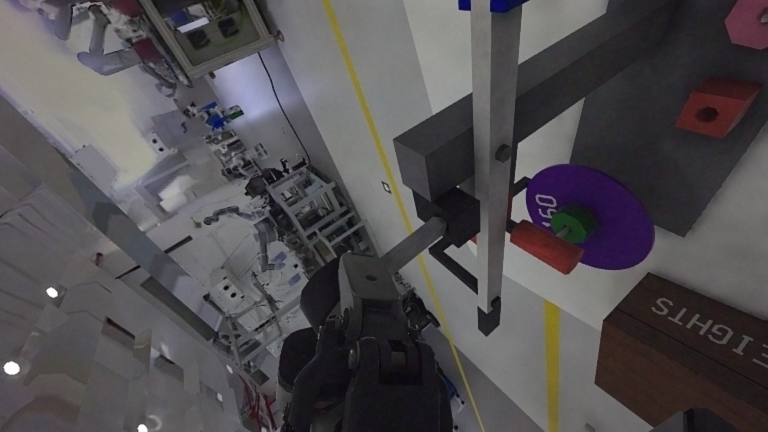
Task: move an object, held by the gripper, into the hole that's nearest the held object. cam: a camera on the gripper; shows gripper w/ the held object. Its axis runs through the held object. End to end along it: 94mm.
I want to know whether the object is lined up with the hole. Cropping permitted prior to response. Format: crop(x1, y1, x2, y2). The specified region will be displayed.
crop(390, 180, 490, 280)
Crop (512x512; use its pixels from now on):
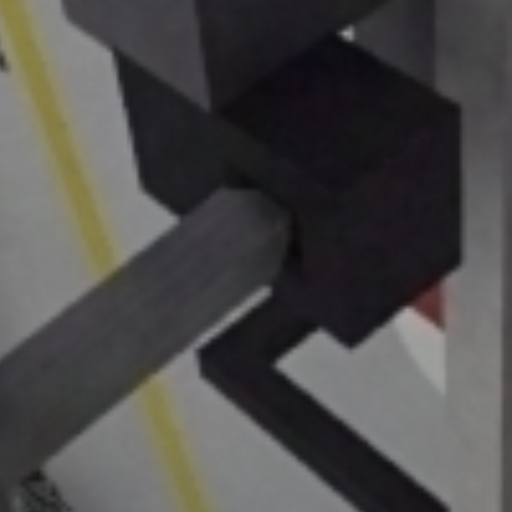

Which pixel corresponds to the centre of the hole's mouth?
(262, 220)

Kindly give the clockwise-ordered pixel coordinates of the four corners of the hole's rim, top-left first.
(224, 161), (293, 211), (301, 278), (234, 228)

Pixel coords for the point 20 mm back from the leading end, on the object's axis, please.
(148, 311)

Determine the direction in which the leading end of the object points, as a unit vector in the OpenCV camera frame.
[0.78, -0.56, 0.29]

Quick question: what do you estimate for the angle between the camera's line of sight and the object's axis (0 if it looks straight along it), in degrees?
65°

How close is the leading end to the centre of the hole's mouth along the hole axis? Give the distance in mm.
2.4 mm

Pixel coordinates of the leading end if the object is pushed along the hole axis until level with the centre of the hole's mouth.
(289, 201)

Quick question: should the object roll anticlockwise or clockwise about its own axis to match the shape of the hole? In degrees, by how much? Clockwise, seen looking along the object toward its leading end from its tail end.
Hard to tell from this view: somewhere between 6° clockwise and 25° anticlockwise. A closer look or another angle would help.

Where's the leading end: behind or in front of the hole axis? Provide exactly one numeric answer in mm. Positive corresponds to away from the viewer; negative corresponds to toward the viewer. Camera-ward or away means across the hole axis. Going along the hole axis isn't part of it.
-9.4

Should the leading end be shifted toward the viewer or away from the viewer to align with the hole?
away

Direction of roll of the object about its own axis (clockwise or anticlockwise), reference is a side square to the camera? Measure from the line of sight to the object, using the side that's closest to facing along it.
anticlockwise

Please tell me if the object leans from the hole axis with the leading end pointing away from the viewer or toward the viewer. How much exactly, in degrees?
0°
